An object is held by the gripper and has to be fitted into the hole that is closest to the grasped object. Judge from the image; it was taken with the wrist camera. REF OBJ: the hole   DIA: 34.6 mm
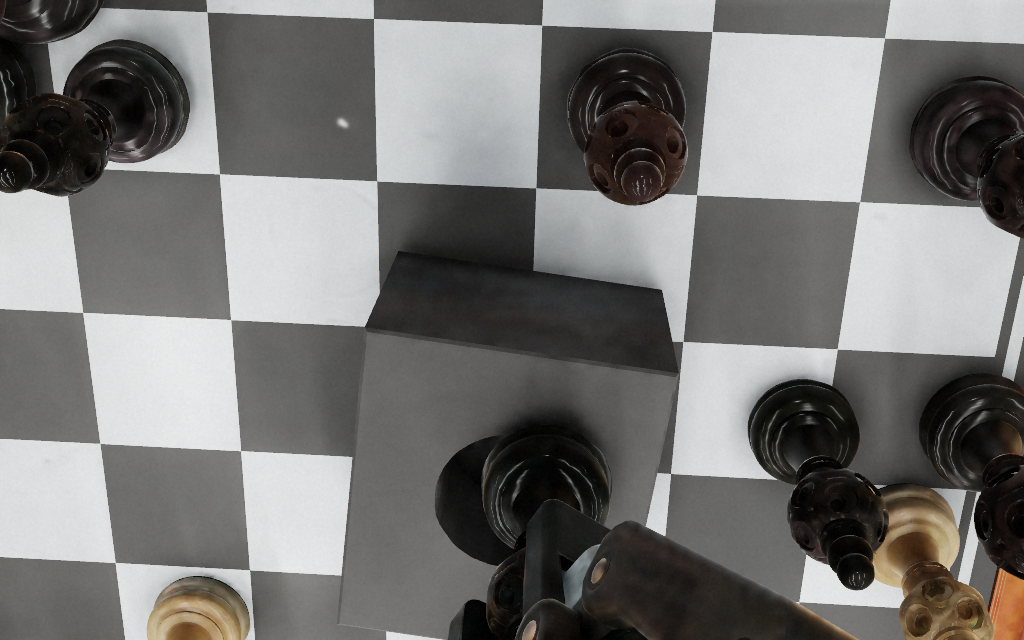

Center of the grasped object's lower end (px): [547, 481]
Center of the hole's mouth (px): [511, 503]
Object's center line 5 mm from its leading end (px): [546, 493]
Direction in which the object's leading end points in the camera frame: [0.06, -0.38, 0.92]
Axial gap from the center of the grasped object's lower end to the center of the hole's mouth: 4 mm
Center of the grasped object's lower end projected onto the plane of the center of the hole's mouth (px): [547, 473]
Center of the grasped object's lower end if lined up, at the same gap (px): [510, 512]
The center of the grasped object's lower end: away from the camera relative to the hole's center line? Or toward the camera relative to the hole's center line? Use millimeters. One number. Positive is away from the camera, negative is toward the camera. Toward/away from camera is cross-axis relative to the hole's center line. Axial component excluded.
-8
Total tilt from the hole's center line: 0°
